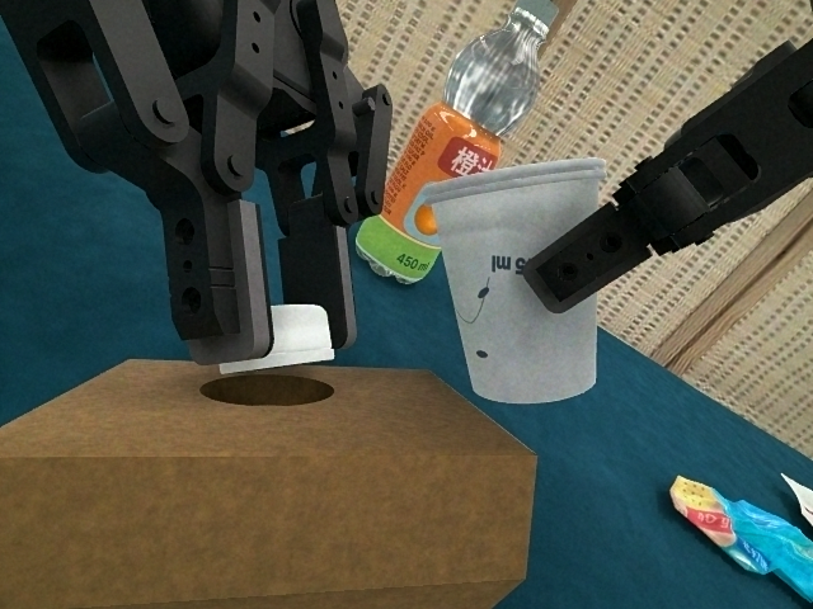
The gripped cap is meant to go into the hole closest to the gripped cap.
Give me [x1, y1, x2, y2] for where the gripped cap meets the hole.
[140, 230, 430, 520]
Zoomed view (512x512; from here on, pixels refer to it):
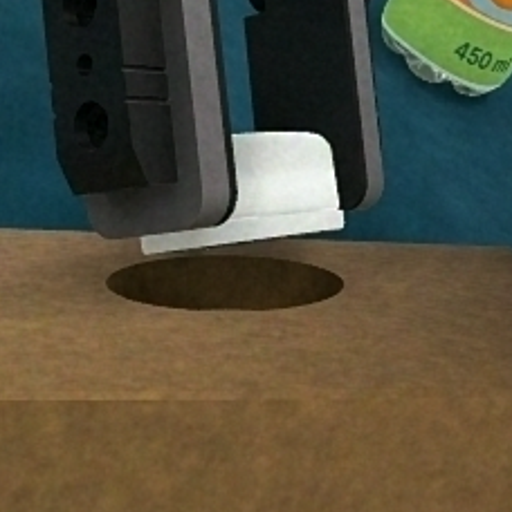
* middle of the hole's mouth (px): (229, 279)
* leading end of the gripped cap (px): (247, 244)
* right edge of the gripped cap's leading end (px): (344, 230)
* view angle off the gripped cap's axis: 89.6°
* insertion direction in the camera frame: [-0.08, 1.00, 0.06]
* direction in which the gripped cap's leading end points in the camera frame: [0.14, 0.99, -0.09]
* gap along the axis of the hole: 5.4 mm
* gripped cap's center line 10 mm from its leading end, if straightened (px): (251, 182)
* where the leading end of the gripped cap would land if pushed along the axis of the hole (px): (245, 278)

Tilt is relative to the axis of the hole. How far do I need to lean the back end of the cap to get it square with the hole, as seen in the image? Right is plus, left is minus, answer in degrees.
10.2°

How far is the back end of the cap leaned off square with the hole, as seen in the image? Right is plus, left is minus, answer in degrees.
-10.2°

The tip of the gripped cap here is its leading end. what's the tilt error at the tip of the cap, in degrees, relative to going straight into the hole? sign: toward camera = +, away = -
+11.2°
